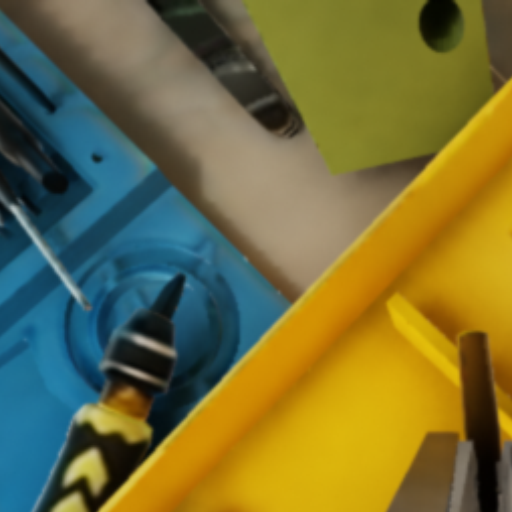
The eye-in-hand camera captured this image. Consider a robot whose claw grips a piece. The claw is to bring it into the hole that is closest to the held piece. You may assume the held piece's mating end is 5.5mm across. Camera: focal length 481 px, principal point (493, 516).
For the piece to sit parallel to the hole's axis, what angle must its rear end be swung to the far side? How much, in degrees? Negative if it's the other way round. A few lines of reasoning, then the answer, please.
If it were straight, the piece would be seen about 55° from end-on
It's seen about 80° from end-on
Its rear end leans 80 - 55 = 25° to the far side, so its leading end points to the near side
Answer: -25

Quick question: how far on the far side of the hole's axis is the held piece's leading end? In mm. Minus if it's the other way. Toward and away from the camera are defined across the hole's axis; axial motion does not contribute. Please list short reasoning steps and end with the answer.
Leading end at (471, 332), hole at (441, 25)
Gap along the axis ≈ 66.8 mm
Pushed straight in, it lands at (438, 5)
Its miss has a component of 20.5 px to the near side
Scale that way ≈ 6.94 px/mm
Offset = 20.5 / 6.94 = 3.0 mm
Answer: -3.0

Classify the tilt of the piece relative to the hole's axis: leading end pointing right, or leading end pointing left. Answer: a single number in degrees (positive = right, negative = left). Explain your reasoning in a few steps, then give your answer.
Leading end at (471, 332)
20 mm back along its center line: (486, 470)
If it were straight, that would be at (485, 462)
The difference has a component of 0.7 px right
At about 6.97 px/mm, that's 0.7 / 6.97 = 0.1 mm
Its rear end leans asin(0.1 / 20) = 0° that way
Answer: 0
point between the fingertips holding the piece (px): (488, 486)
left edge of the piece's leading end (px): (455, 334)
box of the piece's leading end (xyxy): [455, 329, 487, 336]
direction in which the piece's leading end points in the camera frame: [-0.10, -0.98, -0.19]
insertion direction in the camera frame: [-0.10, -0.97, 0.24]
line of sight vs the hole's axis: 30°
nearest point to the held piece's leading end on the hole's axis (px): (474, 344)
